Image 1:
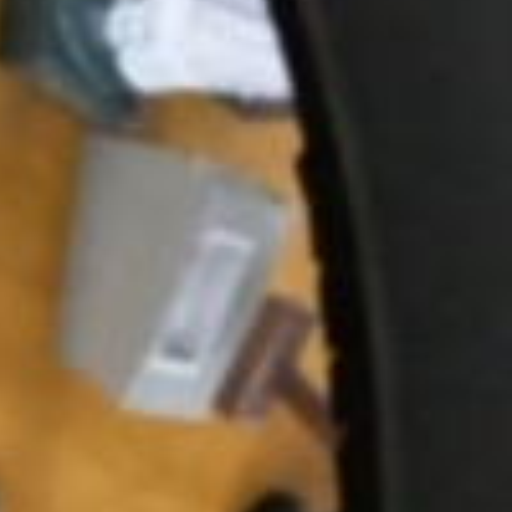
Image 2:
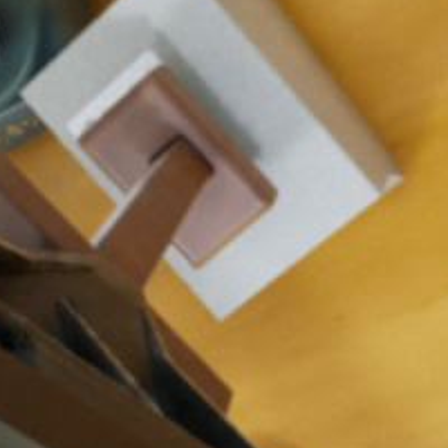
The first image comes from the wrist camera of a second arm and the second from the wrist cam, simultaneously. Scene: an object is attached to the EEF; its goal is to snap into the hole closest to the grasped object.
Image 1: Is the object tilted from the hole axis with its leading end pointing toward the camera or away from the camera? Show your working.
If it were straight, the object would be seen about 63° from end-on
It's seen about 67° from end-on
Its tail end leans 67 - 63 = 4° away from the camera, so its leading end points toward the camera
=> toward

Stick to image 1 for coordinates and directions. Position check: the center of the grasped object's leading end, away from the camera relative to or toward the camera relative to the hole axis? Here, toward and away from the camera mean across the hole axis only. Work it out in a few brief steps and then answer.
Image 1: leading end at (254, 349), hole at (203, 304)
Image 2: leading end at (183, 162), hole at (170, 161)
Let g be the gap along the axis, d the offset away from image 1's camera, and s the offset downward in image 1
s ≈ -0.4 mm
In image 1 it looks 29.2 mm out along the axis: 0.87 g + 0.49 d = 29.2
In image 2 it looks -2.8 mm out along the axis: 0.37 g - 0.9 d + 0.22 s = -2.8
Solving: g = 25.9 mm, d = 13.7 mm
=> away

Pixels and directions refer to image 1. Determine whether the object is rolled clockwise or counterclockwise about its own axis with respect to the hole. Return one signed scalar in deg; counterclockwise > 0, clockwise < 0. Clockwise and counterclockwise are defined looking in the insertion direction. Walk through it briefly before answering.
Across its leading end, its midline runs from (225, 403) to (282, 294)
Matched to the hole, that would run from (224, 403) to (282, 294)
So it's rolled about 1° counterclockwise
=> +1
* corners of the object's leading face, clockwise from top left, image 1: (266, 291), (298, 296), (241, 404), (208, 403)
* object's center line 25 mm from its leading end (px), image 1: (292, 389)
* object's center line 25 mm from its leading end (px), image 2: (166, 183)
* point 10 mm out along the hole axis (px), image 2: (161, 168)
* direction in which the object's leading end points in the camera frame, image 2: [0.09, -0.29, 0.95]
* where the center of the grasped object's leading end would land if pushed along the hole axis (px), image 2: (204, 143)
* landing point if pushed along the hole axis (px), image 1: (215, 314)
